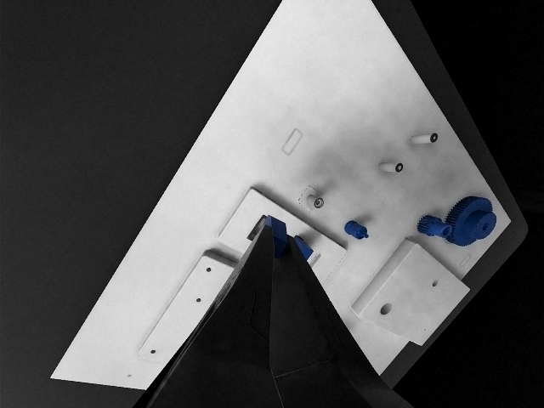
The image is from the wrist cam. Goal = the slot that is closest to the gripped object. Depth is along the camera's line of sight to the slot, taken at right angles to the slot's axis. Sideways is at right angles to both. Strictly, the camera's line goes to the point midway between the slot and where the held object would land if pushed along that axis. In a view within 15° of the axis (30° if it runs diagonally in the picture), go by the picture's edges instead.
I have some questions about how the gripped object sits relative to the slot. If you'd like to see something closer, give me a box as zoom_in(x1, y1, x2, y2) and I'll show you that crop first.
zoom_in(180, 170, 310, 300)
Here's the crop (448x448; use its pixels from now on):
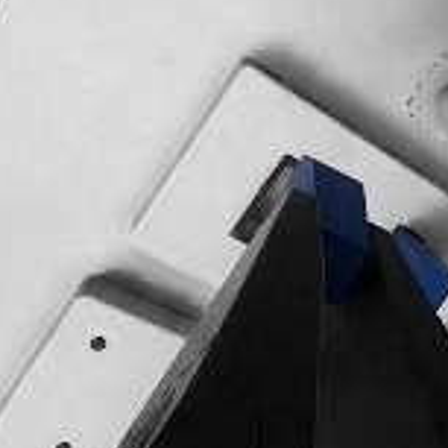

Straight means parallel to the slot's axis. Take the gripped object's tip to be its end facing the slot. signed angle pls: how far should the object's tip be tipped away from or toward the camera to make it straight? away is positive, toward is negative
-4.5°

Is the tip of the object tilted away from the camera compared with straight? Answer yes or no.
yes

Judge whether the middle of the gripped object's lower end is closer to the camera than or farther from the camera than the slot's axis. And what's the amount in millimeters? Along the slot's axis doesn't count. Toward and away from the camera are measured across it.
13.2 mm closer

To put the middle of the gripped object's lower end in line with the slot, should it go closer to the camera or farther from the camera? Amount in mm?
13.2 mm farther

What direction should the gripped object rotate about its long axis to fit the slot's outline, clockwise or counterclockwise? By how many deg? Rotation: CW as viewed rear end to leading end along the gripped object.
5.3° clockwise

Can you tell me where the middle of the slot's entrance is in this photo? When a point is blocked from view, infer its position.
(277, 204)

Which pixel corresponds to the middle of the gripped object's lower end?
(295, 204)

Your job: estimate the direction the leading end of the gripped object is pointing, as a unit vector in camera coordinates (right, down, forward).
[-0.21, -0.19, 0.96]

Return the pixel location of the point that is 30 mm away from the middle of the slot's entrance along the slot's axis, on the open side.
(303, 268)

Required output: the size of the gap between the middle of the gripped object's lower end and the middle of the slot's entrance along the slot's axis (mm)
30.5

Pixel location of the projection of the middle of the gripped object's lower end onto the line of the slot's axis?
(304, 269)

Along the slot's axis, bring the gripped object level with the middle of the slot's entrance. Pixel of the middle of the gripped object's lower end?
(269, 151)

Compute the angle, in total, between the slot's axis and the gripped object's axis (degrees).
4.5
